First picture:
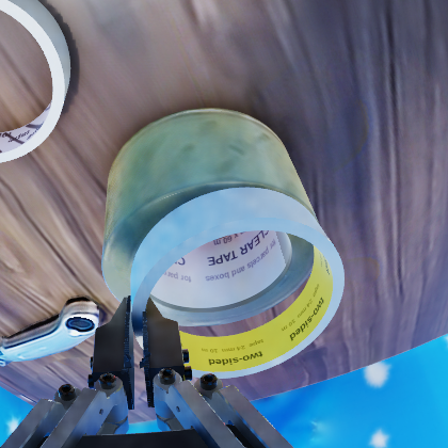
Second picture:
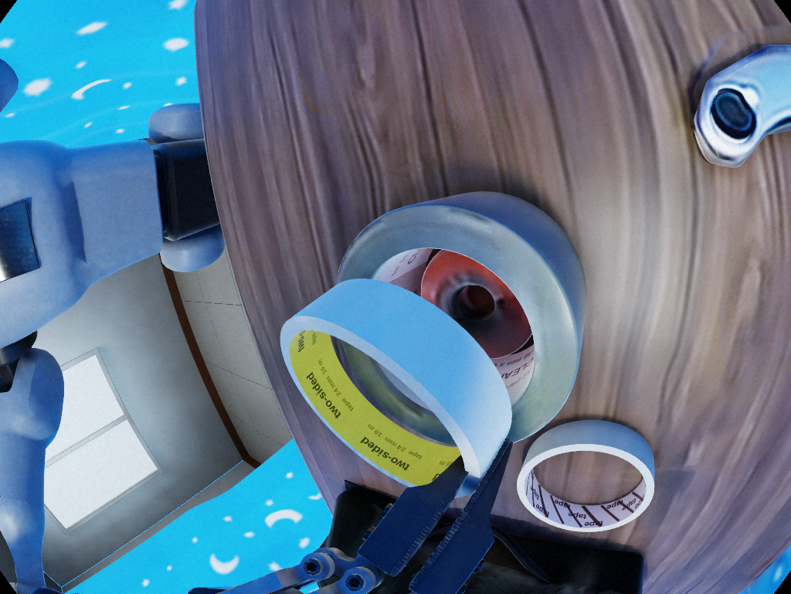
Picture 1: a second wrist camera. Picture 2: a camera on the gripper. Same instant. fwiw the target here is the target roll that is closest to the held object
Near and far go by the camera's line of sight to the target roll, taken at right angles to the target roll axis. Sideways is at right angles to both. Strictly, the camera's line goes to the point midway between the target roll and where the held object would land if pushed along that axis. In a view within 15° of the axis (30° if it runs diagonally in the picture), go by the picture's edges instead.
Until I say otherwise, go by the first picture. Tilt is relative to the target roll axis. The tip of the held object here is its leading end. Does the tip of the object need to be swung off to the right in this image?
Yes.
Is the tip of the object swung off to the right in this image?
No.
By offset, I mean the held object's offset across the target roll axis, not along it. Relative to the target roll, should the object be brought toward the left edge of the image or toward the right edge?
It should be brought toward the left edge.
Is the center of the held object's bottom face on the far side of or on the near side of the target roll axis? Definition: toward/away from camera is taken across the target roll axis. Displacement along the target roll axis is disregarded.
near side
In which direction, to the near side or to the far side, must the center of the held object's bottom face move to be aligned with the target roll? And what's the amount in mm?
far side, 11 mm
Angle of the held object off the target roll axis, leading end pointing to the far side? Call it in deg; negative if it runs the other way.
12
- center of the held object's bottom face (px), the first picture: (231, 276)
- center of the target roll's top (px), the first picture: (214, 269)
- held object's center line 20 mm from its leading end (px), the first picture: (240, 305)
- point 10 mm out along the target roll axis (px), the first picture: (217, 285)
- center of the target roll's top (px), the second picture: (436, 346)
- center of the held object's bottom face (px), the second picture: (403, 380)
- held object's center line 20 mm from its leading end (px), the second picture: (373, 414)
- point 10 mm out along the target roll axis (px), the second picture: (425, 358)
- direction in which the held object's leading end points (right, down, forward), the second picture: [0.59, -0.51, 0.62]
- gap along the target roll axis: 14 mm
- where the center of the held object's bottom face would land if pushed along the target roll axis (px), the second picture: (420, 363)
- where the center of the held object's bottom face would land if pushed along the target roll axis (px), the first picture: (226, 253)
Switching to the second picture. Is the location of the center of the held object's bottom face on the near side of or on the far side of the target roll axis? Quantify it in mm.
far side, 13 mm
